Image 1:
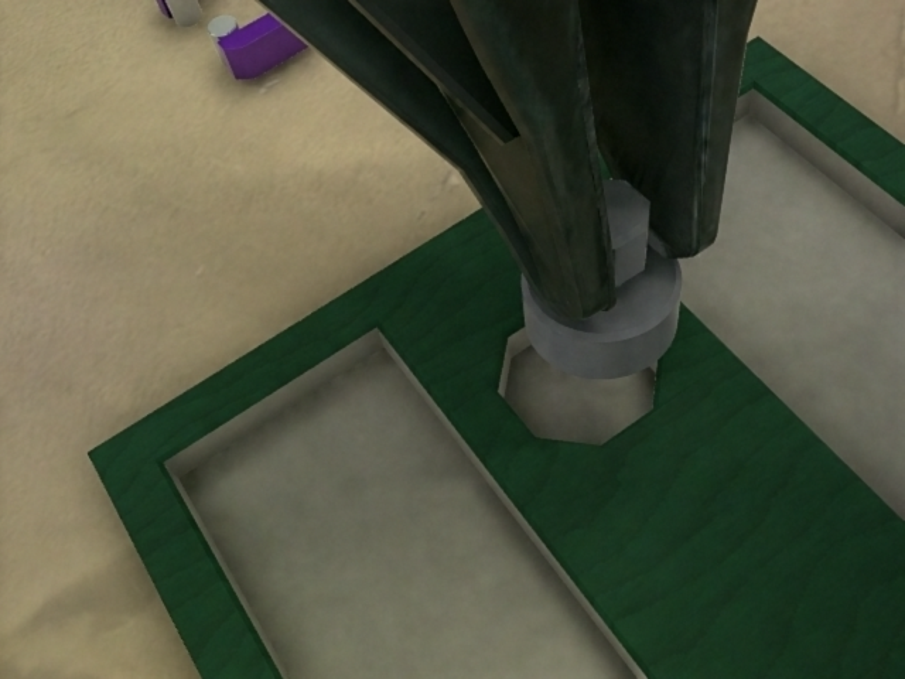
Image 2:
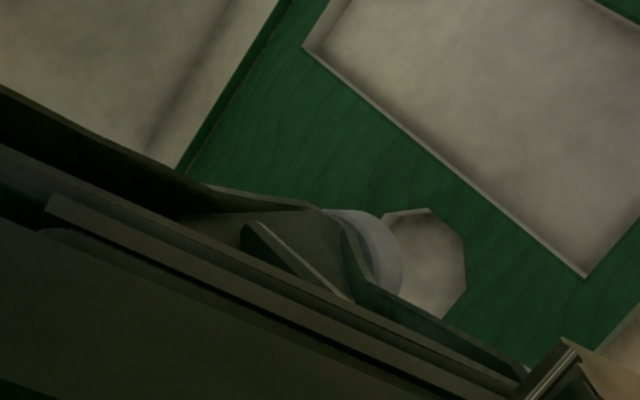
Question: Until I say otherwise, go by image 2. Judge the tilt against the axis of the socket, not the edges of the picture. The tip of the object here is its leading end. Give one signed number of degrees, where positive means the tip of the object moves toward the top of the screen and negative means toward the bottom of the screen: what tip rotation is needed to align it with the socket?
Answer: -5
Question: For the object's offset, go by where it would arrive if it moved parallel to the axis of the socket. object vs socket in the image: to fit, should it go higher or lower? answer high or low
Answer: high
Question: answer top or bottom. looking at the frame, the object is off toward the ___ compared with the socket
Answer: bottom
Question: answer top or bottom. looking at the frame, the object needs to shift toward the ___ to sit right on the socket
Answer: top
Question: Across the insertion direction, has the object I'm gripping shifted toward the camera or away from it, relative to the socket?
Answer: It has shifted away from the camera.
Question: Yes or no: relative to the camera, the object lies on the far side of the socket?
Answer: Yes
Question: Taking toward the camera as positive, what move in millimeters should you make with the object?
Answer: 4.0 mm
